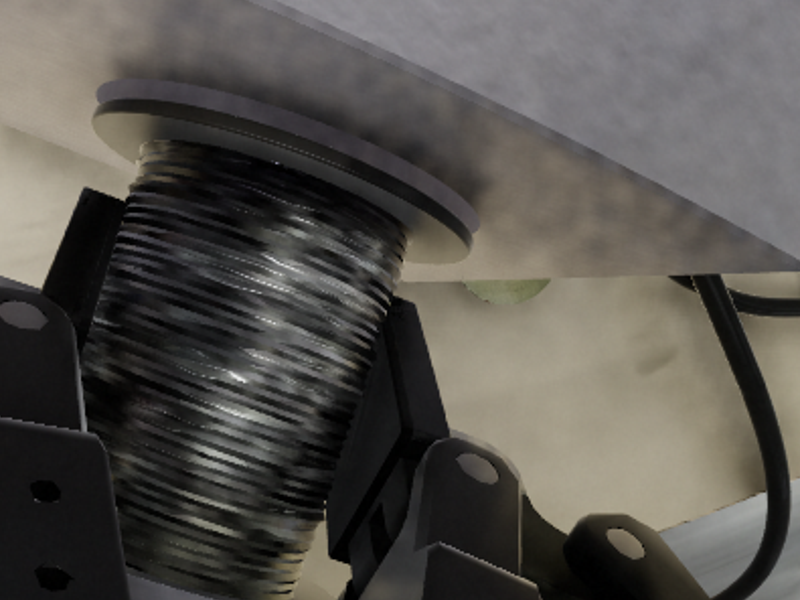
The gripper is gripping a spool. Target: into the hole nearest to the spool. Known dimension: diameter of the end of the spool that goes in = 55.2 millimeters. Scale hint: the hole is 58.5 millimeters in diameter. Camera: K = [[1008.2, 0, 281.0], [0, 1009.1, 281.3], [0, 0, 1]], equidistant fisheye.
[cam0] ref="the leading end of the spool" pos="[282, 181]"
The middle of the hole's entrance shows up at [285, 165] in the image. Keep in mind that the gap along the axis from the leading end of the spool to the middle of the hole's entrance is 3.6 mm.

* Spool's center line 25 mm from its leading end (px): [221, 353]
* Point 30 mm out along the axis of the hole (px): [216, 362]
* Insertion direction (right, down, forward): [0.33, -0.94, 0.10]
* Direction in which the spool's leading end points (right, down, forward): [0.33, -0.94, 0.11]
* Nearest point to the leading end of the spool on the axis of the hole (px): [277, 188]
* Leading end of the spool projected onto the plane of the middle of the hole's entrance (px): [291, 157]
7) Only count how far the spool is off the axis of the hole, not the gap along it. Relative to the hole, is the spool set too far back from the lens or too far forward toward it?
Too far forward toward the lens, 6.3 mm.
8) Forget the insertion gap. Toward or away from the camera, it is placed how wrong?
Too much toward the camera
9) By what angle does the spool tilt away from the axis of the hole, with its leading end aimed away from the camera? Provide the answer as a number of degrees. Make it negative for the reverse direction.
0.4
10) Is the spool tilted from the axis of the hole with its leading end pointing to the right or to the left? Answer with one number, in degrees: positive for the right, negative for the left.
0.0
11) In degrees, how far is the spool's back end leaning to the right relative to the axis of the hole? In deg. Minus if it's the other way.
0.0
